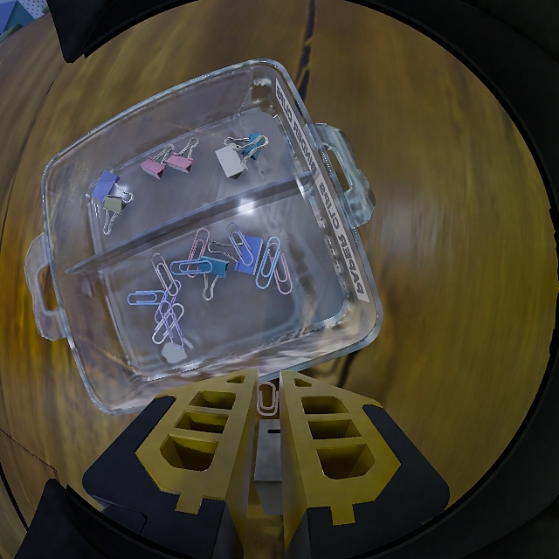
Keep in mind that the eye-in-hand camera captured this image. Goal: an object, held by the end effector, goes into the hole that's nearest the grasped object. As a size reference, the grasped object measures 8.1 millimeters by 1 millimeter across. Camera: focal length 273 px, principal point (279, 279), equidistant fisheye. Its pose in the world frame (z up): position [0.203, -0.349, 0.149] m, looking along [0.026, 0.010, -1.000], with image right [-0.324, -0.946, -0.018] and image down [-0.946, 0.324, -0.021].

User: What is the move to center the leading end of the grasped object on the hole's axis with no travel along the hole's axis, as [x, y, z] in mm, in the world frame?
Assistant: [-3.9, -3.8, 7.0]

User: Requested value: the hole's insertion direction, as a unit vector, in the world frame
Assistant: [-0.90, 0.24, -0.37]

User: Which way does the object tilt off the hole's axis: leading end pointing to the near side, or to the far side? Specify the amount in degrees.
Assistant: 18.5° to the far side

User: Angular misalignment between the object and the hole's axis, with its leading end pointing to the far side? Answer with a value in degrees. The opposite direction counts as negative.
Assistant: 18.5

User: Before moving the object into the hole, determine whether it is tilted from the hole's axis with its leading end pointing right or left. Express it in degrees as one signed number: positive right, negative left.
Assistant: -4.1

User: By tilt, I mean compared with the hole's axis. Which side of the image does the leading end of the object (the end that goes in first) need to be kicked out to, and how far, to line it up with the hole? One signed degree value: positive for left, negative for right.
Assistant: -4.1°

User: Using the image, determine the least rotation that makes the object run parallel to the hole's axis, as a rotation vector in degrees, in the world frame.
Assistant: [2, 18, 6]

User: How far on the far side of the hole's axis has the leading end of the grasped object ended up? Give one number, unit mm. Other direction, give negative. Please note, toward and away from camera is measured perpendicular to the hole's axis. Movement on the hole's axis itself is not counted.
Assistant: 8.0
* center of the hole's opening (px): (278, 431)
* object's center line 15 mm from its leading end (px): (267, 399)
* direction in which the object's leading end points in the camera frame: [-0.04, 0.78, 0.62]
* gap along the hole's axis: 2.3 mm
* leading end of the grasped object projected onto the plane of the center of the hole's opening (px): (267, 418)
